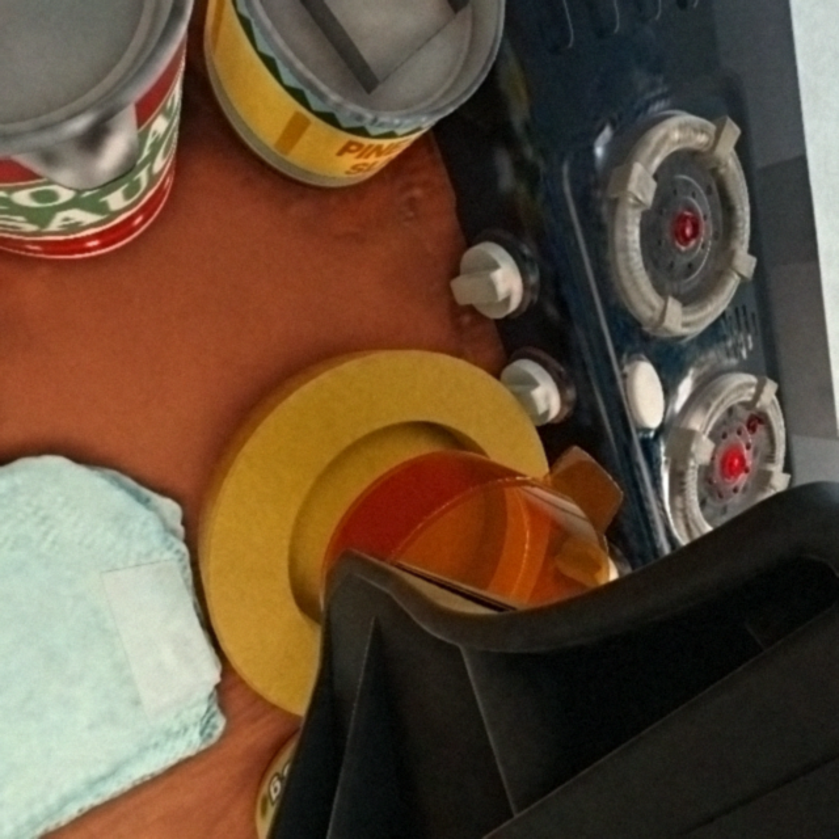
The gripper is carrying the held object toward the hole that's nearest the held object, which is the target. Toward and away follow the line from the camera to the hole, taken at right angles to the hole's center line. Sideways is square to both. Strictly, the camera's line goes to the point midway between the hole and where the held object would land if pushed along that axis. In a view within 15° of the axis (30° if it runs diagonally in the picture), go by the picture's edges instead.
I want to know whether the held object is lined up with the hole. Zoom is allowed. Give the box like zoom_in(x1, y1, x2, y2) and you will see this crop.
zoom_in(160, 310, 610, 760)
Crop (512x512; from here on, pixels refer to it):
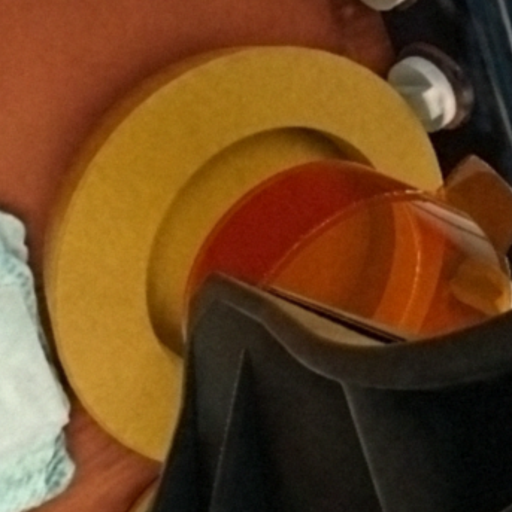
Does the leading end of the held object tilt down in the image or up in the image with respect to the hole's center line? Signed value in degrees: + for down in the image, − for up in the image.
-5
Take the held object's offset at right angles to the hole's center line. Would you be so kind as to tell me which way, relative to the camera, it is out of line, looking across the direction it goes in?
Away from the camera
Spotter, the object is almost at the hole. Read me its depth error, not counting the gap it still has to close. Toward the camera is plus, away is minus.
-7.8 mm
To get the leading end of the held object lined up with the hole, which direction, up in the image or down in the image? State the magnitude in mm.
Up, 0.9 mm
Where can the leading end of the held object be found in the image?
[313, 288]
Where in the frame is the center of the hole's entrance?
[285, 263]
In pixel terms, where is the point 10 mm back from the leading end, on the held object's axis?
[329, 304]
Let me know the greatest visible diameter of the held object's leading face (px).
275 px
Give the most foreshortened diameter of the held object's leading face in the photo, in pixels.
210 px
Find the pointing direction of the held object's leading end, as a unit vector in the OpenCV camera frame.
[-0.45, -0.21, 0.87]
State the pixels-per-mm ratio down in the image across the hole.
3.2
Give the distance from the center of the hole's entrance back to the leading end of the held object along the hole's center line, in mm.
9.1 mm
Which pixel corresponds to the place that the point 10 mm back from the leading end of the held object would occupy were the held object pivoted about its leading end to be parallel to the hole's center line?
[330, 302]
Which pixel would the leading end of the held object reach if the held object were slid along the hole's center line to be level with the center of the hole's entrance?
[299, 277]
